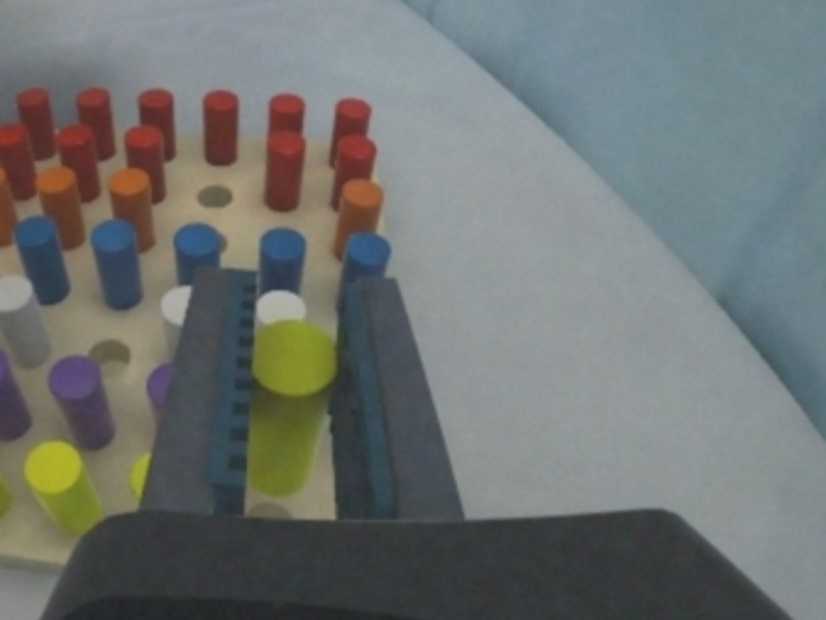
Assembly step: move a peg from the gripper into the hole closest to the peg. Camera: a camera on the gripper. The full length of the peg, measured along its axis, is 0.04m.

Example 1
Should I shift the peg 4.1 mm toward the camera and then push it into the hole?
Not yet. That move goes the wrong way. Move the peg 4.1 mm away from the camera. Then push it straight in.
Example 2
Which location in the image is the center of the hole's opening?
(268, 526)
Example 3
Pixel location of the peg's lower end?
(276, 466)
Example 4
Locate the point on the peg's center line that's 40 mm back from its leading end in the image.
(292, 356)
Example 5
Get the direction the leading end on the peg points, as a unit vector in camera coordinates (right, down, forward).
[-0.04, 0.67, 0.74]
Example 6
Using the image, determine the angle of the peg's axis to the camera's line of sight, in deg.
25 deg
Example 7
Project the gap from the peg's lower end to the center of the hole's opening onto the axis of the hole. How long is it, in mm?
47.2 mm
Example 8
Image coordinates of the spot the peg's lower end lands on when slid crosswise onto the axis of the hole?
(279, 448)
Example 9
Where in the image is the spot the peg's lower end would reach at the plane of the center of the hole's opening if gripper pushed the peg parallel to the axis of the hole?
(266, 540)
